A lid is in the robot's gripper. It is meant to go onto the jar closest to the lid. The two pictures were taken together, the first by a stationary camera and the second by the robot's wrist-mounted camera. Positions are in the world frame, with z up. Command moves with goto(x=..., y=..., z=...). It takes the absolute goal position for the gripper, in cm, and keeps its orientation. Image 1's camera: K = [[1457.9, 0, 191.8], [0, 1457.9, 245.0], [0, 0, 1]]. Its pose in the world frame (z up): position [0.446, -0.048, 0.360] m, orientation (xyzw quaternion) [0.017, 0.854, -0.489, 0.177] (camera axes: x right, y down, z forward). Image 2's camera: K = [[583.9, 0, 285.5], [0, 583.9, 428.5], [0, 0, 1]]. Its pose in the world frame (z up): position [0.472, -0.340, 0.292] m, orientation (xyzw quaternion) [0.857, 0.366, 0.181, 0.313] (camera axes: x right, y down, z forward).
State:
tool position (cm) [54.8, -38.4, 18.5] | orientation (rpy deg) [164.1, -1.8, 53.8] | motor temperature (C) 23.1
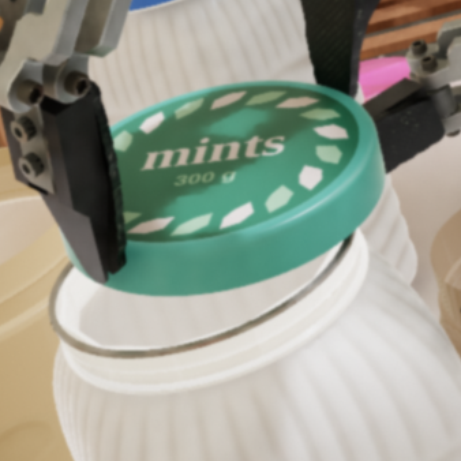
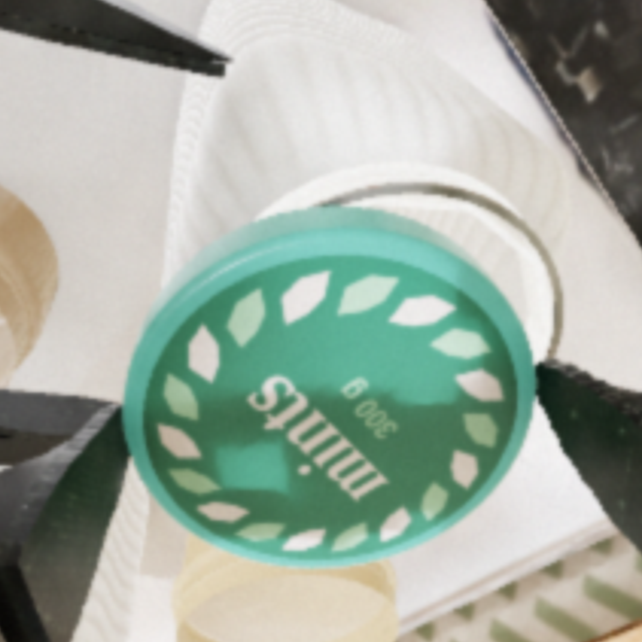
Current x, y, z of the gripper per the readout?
[54.8, -38.4, 18.5]
